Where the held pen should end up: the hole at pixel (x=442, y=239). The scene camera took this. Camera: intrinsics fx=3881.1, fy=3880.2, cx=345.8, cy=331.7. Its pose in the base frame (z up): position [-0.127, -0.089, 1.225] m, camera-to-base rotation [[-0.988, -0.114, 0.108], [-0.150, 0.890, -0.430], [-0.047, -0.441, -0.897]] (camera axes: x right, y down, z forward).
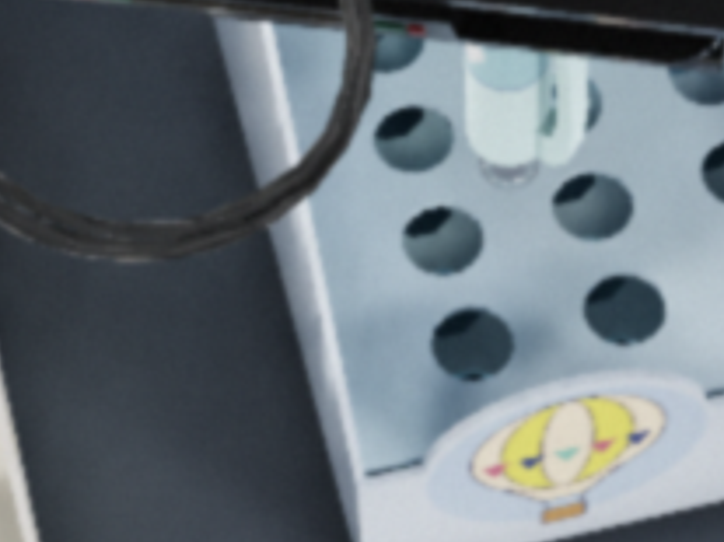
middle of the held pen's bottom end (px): (509, 166)
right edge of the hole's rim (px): (484, 237)
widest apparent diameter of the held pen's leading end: 61 px
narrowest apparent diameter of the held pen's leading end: 55 px
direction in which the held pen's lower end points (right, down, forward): [0.05, 0.36, 0.93]
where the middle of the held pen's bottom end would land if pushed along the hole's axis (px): (511, 239)
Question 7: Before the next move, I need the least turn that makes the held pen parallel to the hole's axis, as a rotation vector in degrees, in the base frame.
[5, 1, 0]
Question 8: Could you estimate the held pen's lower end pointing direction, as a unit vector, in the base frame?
[0.01, -0.09, -1.00]
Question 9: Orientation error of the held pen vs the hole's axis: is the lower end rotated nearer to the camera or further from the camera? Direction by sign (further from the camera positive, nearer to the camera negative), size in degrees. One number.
5
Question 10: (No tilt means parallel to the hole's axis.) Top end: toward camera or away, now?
toward
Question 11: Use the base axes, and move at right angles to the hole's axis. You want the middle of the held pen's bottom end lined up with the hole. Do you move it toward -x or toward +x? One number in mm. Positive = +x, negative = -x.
9.7
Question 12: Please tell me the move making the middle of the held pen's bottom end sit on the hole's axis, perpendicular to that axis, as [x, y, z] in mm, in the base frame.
[9.7, 1.2, 0.0]
